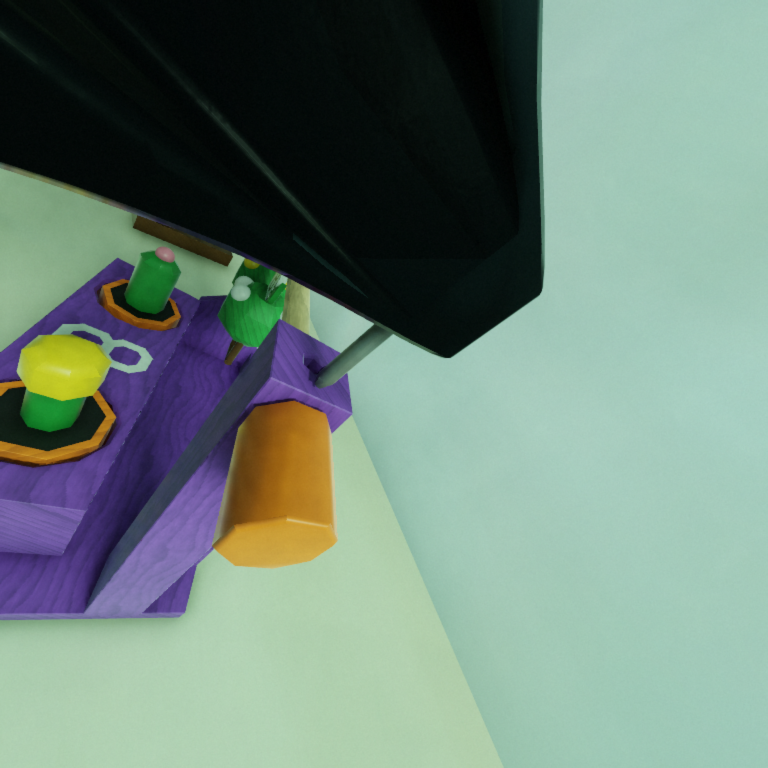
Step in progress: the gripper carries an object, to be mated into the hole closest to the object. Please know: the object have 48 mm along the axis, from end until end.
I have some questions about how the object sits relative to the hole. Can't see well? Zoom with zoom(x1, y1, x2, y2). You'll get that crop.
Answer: zoom(260, 280, 430, 450)
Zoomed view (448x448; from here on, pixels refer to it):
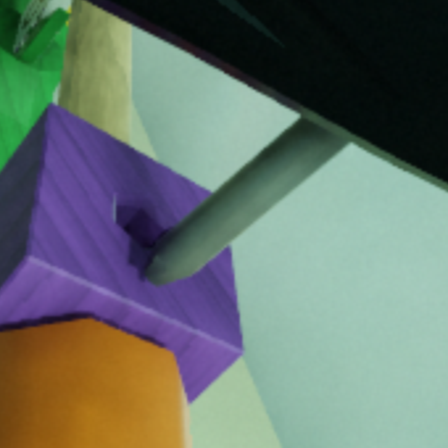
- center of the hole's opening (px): [145, 222]
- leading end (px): [151, 278]
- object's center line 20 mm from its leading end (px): [317, 137]
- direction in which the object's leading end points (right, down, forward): [-0.75, 0.57, 0.34]

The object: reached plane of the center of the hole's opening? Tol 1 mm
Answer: yes
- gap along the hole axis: 1 mm
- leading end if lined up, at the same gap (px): [148, 218]
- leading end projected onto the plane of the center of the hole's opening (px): [147, 282]

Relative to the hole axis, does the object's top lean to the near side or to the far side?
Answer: far side

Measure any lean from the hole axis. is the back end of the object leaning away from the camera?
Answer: yes

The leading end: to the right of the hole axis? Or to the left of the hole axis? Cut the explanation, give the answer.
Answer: right

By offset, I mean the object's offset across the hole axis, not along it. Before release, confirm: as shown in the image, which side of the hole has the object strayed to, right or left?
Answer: Right

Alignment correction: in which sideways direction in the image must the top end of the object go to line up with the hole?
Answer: Left

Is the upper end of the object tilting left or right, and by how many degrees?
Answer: Right, 6.5 degrees

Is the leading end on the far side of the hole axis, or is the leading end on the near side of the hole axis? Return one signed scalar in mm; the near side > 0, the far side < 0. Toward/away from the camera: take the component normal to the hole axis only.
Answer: 8

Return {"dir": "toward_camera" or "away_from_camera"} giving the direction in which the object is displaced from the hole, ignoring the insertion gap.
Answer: {"dir": "toward_camera"}
